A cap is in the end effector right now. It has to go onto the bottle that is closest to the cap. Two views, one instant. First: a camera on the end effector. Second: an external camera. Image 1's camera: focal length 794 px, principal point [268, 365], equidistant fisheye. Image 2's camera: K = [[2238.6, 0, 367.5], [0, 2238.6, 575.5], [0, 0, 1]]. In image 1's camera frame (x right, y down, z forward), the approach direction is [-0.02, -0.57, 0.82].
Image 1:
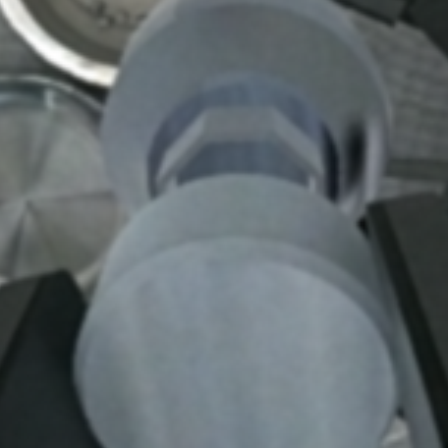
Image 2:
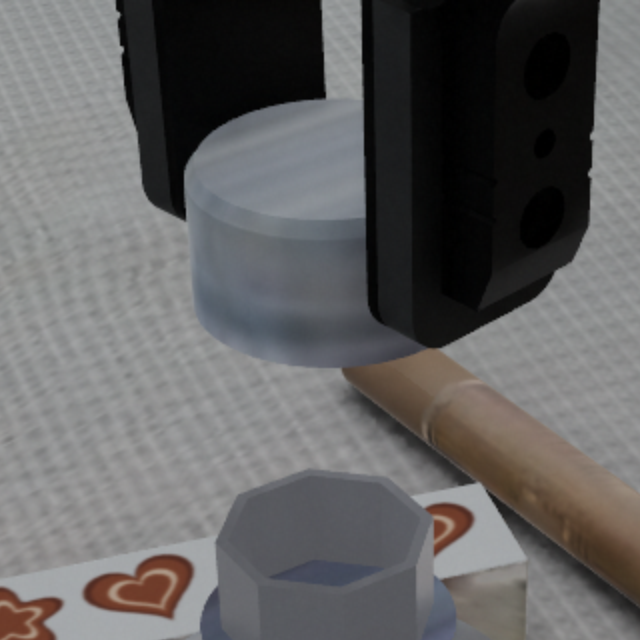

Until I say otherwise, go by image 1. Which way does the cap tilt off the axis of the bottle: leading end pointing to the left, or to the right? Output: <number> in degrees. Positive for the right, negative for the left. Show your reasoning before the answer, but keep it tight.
Leading end at [242, 307]
10 mm back along its center line: [239, 358]
If it were straight, that would be at [241, 359]
The difference has a component of 1.5 px to the left
At about 10.08 px/mm, that's 1.5 / 10.08 = 0.1 mm
Its rear end leans asin(0.1 / 10) = 1° that way, so its leading end points to the right
Answer: 1

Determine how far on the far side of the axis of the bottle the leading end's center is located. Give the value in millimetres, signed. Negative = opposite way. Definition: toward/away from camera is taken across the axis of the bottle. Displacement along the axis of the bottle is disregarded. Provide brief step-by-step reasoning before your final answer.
Image 1: leading end at [242, 307], bottle at [242, 211]
Image 2: leading end at [335, 294], bottle at [324, 529]
Let g be the gap along the axis, d the offset away from image 1's camera, and s the offset to the right in image 1
s ≈ 0.3 mm
In image 1 it looks 10.6 mm out along the axis: 0.4 g + 0.91 d = 10.6
In image 2 it looks 25.8 mm out along the axis: 0.81 g - 0.26 d - 0.53 s = 25.8
Solving: g = 31.4 mm, d = -2.1 mm
Answer: -2.1

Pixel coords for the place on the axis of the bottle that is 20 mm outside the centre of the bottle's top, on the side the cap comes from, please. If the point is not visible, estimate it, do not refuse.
[240, 276]

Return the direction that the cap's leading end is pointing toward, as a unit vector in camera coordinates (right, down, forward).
[0.00, -0.56, 0.83]

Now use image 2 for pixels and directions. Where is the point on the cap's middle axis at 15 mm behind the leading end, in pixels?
[331, 170]

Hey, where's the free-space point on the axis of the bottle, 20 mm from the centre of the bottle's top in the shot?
[319, 386]

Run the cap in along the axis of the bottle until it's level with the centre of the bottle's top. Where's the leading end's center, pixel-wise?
[343, 524]

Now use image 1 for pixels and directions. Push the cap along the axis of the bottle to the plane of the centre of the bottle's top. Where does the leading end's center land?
[244, 196]
